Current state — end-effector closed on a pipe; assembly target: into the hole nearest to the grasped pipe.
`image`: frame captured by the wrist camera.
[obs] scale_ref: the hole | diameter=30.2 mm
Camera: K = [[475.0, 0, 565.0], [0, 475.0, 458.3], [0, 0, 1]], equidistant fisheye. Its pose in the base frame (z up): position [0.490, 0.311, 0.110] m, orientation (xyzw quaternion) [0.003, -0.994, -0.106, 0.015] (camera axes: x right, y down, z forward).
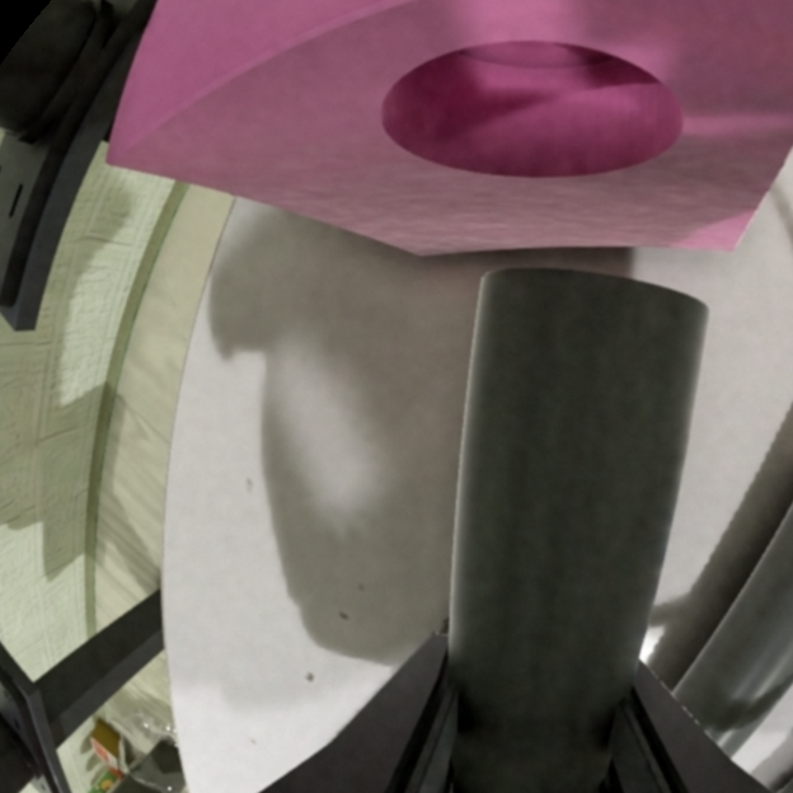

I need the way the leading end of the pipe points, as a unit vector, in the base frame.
[-0.13, -0.99, 0.01]

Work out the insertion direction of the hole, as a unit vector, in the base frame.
[-0.02, -1.00, 0.00]

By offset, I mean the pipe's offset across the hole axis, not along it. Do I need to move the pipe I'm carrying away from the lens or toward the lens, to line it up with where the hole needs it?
I need to move it toward the lens.

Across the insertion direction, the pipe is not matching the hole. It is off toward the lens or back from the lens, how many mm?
Back from the lens, 9.5 mm.

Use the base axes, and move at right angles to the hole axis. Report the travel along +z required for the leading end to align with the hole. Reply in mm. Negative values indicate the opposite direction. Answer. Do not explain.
9.3

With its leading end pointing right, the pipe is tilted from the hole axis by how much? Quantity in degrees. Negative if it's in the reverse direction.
6

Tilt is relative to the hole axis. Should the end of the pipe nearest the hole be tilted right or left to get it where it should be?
left

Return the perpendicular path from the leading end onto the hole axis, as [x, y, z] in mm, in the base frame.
[7.7, -0.1, 9.3]

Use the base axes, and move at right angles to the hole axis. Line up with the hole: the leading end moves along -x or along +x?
+x

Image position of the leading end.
(596, 292)

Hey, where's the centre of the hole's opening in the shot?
(531, 126)

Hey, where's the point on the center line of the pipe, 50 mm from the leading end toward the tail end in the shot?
(541, 663)

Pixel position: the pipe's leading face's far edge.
(589, 304)

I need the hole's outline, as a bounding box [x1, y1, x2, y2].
[381, 40, 683, 177]

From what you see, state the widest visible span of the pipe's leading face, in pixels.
230 px

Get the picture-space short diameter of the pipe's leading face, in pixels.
33 px

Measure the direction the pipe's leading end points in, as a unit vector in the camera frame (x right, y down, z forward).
[0.14, -0.97, -0.22]

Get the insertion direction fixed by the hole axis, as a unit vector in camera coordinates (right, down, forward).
[0.03, -0.98, -0.21]

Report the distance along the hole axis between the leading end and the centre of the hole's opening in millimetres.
16.4 mm

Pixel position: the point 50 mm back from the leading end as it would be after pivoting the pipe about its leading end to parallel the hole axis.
(580, 667)

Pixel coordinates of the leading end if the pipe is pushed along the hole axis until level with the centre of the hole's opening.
(599, 163)
